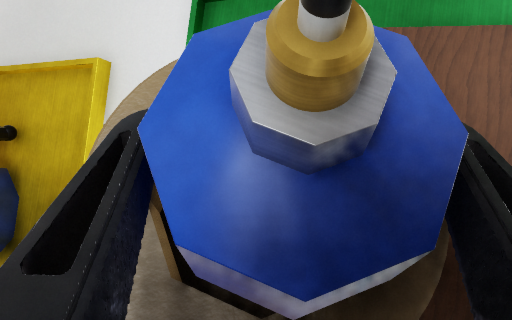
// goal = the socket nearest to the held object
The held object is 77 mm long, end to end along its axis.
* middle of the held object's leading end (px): [291, 187]
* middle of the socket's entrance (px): [263, 192]
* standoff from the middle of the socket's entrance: 10.6 mm
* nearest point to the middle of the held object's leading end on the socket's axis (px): [263, 180]
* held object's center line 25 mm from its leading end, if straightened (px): [299, 151]
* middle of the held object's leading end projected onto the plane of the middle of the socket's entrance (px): [289, 198]
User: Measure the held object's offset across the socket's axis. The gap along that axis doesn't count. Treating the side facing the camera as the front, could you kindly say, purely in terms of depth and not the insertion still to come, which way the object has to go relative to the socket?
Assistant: Toward the back
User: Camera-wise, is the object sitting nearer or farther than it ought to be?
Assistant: nearer
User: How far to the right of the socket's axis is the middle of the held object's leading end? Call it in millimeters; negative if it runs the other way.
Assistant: +7.9
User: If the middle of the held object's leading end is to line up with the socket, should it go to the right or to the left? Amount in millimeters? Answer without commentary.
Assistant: 7.9 mm left
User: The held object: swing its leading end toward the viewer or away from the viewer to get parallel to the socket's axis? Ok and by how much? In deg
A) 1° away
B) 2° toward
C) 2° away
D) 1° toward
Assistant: C
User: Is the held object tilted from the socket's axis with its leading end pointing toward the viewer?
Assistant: yes
